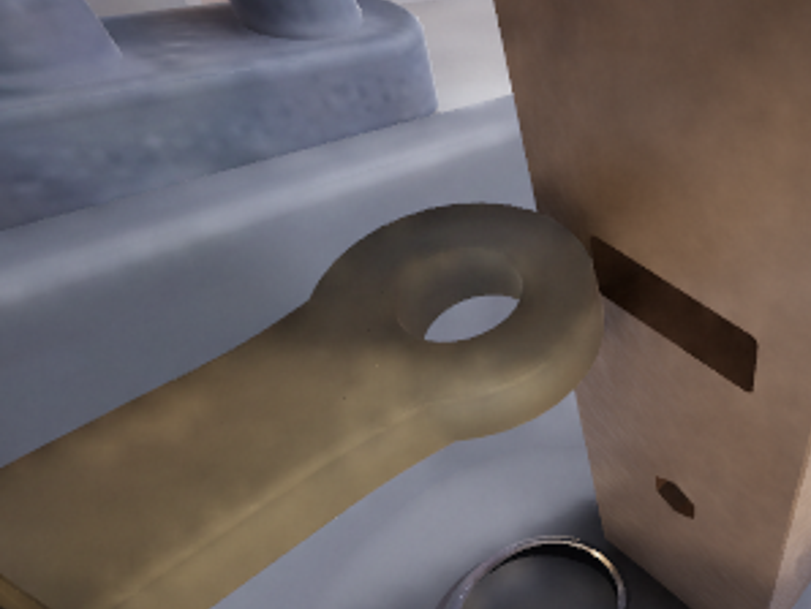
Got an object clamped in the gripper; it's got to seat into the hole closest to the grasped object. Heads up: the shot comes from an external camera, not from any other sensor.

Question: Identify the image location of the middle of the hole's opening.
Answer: (670, 314)

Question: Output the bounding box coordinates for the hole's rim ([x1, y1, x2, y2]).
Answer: [588, 230, 759, 396]

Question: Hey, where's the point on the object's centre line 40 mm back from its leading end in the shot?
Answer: (208, 478)

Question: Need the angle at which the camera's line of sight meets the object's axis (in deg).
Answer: 71.2°

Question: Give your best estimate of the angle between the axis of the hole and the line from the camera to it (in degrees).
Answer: 60.6°

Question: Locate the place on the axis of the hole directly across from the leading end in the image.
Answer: (658, 322)

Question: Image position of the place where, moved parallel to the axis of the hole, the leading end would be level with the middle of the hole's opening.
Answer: (587, 243)

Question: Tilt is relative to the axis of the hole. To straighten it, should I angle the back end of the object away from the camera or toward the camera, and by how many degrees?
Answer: Toward the camera, 7.3 degrees

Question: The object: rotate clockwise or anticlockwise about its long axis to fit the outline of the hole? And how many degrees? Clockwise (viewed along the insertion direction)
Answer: anticlockwise, 6.4°

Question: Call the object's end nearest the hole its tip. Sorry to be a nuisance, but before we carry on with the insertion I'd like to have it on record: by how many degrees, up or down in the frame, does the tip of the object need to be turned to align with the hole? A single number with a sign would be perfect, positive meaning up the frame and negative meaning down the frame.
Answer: -4.1°

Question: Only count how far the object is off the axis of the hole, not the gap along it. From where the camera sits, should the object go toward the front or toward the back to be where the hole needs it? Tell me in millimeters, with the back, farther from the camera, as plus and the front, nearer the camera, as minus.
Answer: -7 mm

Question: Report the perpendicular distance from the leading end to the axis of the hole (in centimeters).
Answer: 1.5 cm
